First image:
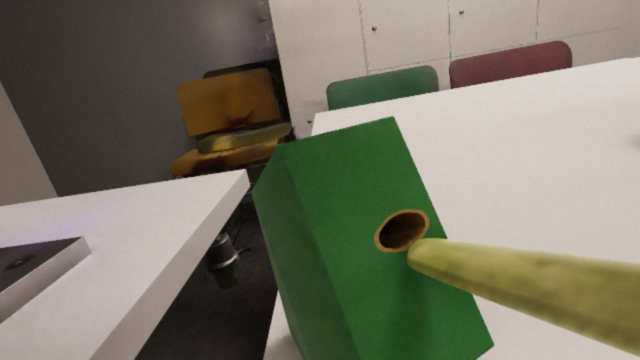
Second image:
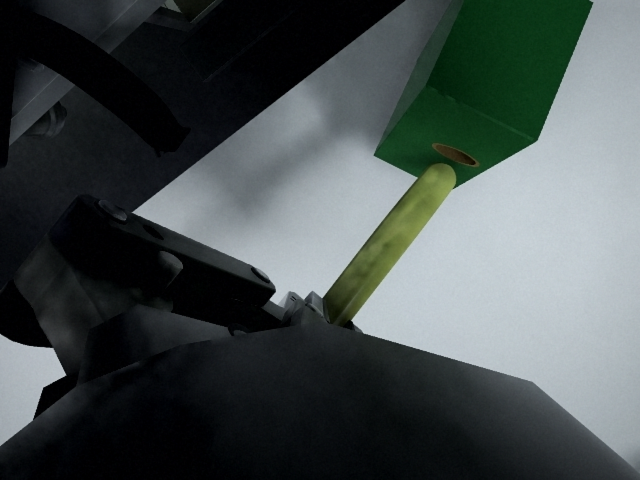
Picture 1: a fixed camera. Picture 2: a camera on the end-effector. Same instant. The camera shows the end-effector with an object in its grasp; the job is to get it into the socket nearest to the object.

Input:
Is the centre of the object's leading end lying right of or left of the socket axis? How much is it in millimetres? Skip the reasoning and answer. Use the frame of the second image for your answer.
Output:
0.8 mm left
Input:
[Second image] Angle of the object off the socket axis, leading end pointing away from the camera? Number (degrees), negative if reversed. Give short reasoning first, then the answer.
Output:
If it were straight, the object would be seen about 67° from end-on
It's seen about 70° from end-on
Its tail end leans 70 - 67 = 3° away from the camera, so its leading end points toward the camera
Answer: -3
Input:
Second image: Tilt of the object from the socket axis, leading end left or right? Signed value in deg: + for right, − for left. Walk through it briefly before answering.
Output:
Leading end at [447, 168]
50 mm back along its center line: [368, 269]
If it were straight, that would be at [396, 285]
The difference has a component of 32.7 px left
At about 2.7 px/mm, that's 32.7 / 2.7 = 12.1 mm
Its tail end leans asin(12.1 / 50) = 14° that way, so its leading end points right
Answer: +14
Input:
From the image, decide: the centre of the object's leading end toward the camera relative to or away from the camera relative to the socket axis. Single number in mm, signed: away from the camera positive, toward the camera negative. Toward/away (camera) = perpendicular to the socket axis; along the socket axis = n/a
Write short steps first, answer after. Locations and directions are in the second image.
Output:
The second image: leading end at [447, 168], socket at [455, 155]
The first image: leading end at [422, 252], socket at [402, 230]
Let g be the gap along the axis, d the offset away from the second image's camera, and s the offset to the right in the second image
s ≈ -0.8 mm
In the second image it looks 5.5 mm out along the axis: 0.91 g + 0.42 d = 5.5
In the first image it looks 6.6 mm across the axis (down is positive): 0.92 d - 0.4 s = 6.6
Solving: g = 2.9 mm, d = 6.8 mm
Answer: +6.8
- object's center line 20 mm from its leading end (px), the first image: [470, 263]
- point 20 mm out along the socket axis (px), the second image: [434, 202]
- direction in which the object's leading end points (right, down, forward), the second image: [0.62, -0.78, 0.07]
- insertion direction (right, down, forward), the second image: [0.42, -0.89, 0.15]
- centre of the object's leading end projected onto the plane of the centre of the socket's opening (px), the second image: [450, 161]
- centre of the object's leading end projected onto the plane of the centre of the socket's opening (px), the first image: [415, 252]
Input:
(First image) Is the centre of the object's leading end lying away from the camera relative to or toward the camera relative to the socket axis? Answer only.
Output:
away
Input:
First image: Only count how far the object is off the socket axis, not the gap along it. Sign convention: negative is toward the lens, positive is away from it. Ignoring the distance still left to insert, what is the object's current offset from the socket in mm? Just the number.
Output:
2.5
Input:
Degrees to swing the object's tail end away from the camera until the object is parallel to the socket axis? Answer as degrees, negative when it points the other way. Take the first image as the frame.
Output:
+12
